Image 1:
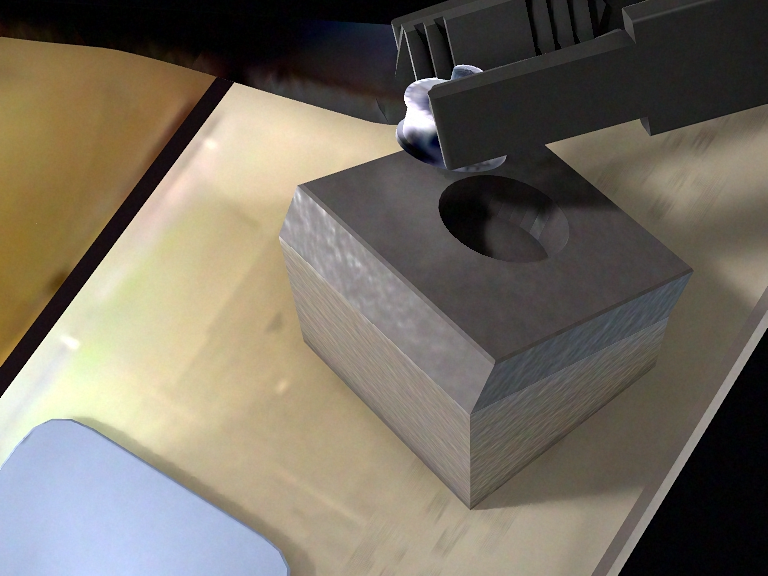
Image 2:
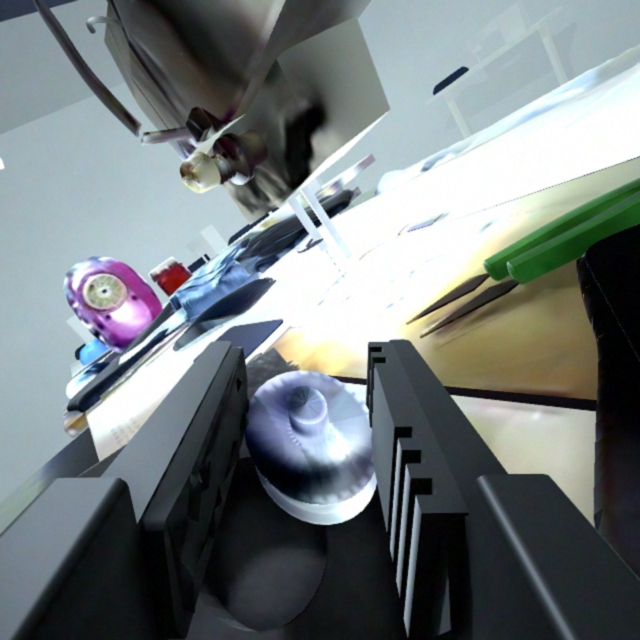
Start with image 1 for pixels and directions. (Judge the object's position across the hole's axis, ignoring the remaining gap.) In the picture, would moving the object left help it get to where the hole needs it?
No

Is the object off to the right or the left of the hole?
It's off to the left.

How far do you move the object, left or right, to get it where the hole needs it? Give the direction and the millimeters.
15 mm right

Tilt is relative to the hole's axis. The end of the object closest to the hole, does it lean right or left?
It leans right.

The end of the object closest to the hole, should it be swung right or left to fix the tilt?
It should be swung left.

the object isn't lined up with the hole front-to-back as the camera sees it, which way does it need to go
forward, toward the camera

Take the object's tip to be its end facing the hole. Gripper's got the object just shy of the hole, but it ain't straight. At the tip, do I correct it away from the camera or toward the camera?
Away
